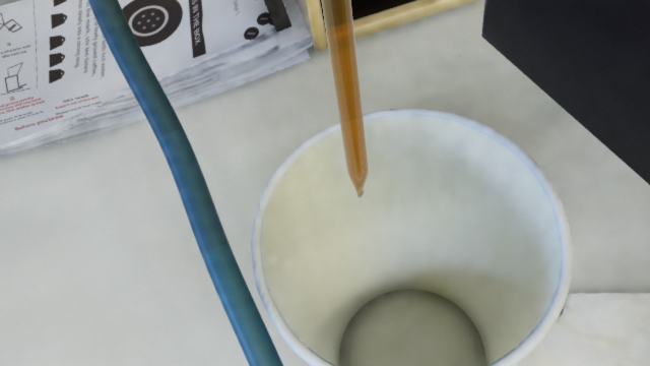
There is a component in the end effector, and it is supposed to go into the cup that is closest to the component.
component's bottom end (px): (360, 191)
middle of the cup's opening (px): (405, 231)
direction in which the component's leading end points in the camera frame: [0.12, 0.58, 0.81]
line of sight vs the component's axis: 35 deg
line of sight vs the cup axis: 29 deg
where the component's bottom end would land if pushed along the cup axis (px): (363, 209)

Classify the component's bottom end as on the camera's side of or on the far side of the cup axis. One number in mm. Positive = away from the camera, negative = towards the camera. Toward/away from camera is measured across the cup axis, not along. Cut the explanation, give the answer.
+8

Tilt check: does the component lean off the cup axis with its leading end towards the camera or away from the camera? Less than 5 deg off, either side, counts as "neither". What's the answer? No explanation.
neither

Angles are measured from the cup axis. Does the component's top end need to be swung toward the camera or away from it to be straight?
The top end needs to be swung toward the camera.
